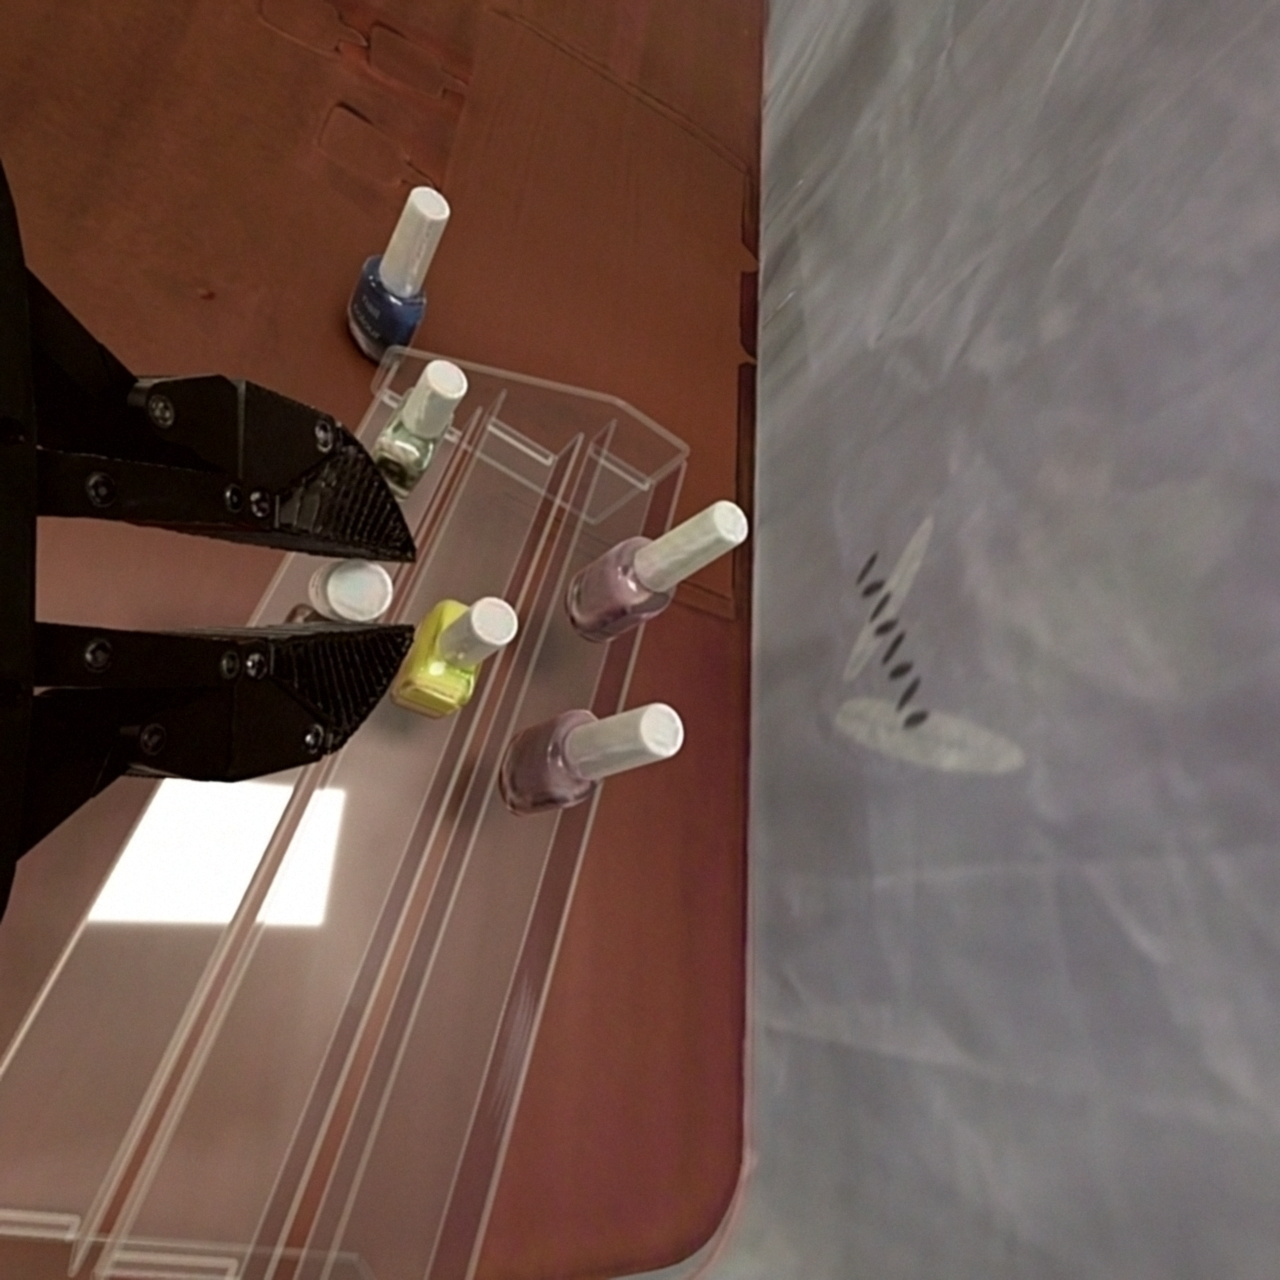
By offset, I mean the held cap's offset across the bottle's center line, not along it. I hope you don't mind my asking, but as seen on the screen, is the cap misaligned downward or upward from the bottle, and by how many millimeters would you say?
Upward, 3.4 mm
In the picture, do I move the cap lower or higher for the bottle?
Move it lower in the picture.
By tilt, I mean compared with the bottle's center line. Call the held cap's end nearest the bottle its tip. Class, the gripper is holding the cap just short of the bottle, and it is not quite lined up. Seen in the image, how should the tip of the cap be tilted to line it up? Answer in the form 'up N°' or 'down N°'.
down 20°
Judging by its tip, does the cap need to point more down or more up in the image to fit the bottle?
down
